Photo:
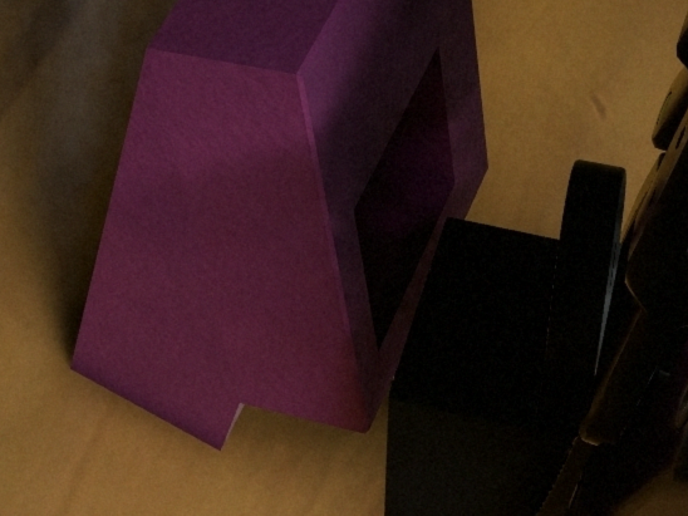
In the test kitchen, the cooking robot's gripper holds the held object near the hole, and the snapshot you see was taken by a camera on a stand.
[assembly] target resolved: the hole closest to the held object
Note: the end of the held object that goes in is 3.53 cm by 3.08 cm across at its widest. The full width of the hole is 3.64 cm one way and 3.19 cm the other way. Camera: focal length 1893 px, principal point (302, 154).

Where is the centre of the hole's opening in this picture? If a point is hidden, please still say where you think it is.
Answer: (408, 197)

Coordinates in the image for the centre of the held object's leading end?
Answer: (414, 366)

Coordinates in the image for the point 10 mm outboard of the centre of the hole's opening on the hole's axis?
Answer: (470, 209)

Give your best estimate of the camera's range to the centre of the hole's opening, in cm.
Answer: 29.2 cm

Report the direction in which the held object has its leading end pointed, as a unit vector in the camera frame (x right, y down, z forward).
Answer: [-0.96, -0.19, 0.21]

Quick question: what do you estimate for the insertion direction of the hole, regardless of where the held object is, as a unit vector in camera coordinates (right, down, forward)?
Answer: [-0.92, -0.18, 0.36]

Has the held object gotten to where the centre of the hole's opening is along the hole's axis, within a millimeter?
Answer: no

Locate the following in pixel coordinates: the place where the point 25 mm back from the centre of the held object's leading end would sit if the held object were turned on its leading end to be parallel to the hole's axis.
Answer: (576, 403)

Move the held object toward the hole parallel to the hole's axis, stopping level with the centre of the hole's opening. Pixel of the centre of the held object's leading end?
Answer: (365, 355)

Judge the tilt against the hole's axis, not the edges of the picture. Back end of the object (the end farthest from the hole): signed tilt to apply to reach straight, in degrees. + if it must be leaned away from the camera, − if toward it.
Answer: -9°

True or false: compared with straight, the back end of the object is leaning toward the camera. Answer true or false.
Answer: false

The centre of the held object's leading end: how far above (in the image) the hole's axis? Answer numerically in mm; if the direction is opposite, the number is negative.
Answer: -24.8

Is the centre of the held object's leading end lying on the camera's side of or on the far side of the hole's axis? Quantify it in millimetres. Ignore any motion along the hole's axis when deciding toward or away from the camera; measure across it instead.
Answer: camera's side, 4.6 mm

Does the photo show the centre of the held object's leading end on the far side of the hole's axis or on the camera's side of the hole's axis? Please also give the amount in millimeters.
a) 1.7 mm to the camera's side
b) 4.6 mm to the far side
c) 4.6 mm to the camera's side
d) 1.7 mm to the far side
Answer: c

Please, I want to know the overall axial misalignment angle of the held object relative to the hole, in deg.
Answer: 9°
